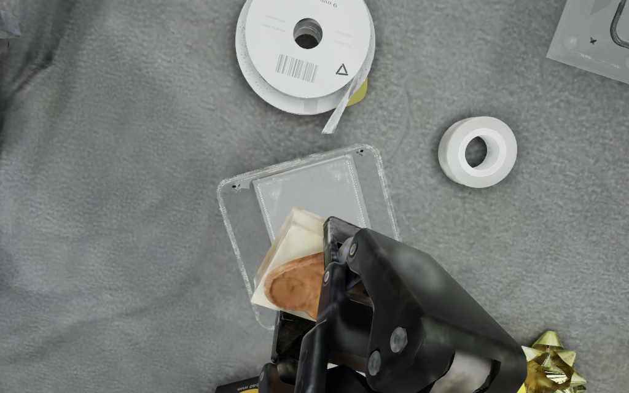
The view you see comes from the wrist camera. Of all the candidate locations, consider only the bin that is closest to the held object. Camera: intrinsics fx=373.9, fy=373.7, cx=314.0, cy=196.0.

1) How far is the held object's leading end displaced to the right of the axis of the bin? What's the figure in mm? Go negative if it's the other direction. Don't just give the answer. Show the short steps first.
Leading end at [316, 259], bin at [315, 240]
Gap along the axis ≈ 32.7 mm
Pushed straight in, it lands at [315, 242]
Its miss has a component of 0.3 px to the left
Scale that way ≈ 1.63 px/mm
Offset = 0.3 / 1.63 = 0.2 mm
Answer: -0.2
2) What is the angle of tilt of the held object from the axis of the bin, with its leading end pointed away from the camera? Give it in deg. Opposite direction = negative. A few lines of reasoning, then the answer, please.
If it were straight, the held object would be seen about 19° from end-on
It's seen about 39° from end-on
Its back end leans 39 - 19 = 20° further from the camera, so its leading end points nearer to the camera
Answer: -20
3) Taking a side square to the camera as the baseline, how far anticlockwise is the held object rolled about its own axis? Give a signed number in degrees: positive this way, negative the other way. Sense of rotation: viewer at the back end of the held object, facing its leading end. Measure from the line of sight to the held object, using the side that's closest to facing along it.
-29
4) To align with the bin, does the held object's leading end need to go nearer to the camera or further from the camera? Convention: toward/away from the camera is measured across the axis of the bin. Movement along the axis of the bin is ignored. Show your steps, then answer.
Leading end at [316, 259], bin at [315, 240]
Gap along the axis ≈ 32.7 mm
Pushed straight in, it lands at [315, 242]
Its miss has a component of 1.8 px further from the camera
Scale that way ≈ 1.58 px/mm
Offset = 1.8 / 1.58 = 1.1 mm
Answer: Nearer
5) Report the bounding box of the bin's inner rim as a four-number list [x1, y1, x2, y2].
[218, 144, 408, 329]
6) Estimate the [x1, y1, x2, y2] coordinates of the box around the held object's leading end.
[253, 204, 382, 305]
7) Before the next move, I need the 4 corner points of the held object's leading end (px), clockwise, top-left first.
[292, 204], [382, 240], [337, 305], [253, 278]
